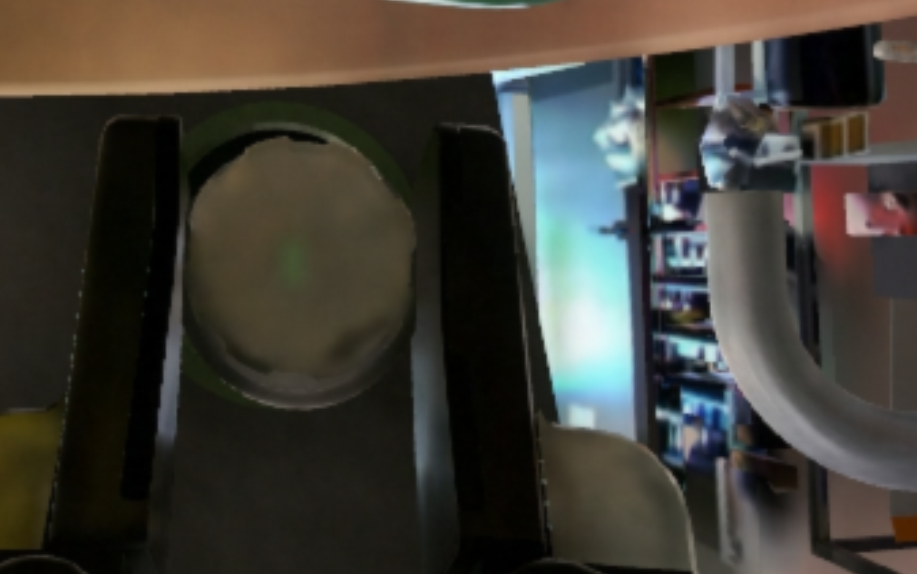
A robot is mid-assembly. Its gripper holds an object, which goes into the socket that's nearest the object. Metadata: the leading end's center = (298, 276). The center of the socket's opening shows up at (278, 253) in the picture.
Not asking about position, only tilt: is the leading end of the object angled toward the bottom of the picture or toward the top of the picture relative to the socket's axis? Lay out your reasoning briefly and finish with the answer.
Leading end at (298, 276)
20 mm back along its center line: (298, 264)
If it were straight, that would be at (301, 289)
The difference has a component of 25.1 px toward the top of the picture
At about 11.77 px/mm, that's 25.1 / 11.77 = 2.1 mm
Its rear end leans asin(2.1 / 20) = 6° that way, so its leading end points toward the bottom of the picture
Final answer: Down
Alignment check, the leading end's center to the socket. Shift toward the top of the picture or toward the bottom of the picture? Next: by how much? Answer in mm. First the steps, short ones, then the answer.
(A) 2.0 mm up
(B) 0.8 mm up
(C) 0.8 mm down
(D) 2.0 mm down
Leading end at (298, 276), socket at (278, 253)
Gap along the axis ≈ 9.1 mm
Pushed straight in, it lands at (297, 272)
Its miss has a component of 19.0 px toward the bottom of the picture
Scale that way ≈ 9.41 px/mm
Offset = 19.0 / 9.41 = 2.0 mm
Final answer: A
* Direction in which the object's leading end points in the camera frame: [0.01, 0.22, 0.97]
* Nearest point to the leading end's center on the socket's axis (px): (278, 256)
